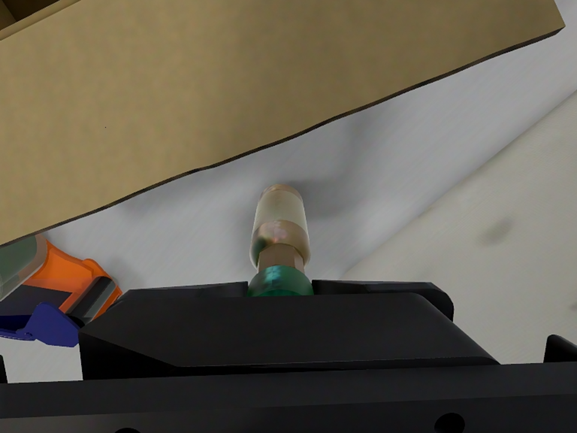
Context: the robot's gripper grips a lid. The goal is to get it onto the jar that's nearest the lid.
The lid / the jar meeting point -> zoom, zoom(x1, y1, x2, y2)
zoom(240, 210, 370, 340)
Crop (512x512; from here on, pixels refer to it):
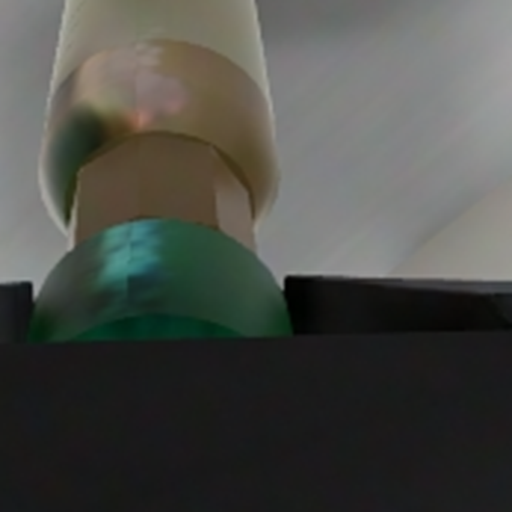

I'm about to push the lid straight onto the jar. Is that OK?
No. Swing the lid's back end 10° to the far side, pivoting on its leading end. Shift the lid 3.6 mm to the far side. Then slide it straight on.

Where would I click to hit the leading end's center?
(161, 334)

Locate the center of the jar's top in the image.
(160, 294)

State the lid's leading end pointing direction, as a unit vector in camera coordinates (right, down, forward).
[-0.04, -0.29, 0.95]

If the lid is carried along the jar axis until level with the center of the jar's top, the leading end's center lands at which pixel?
(159, 273)
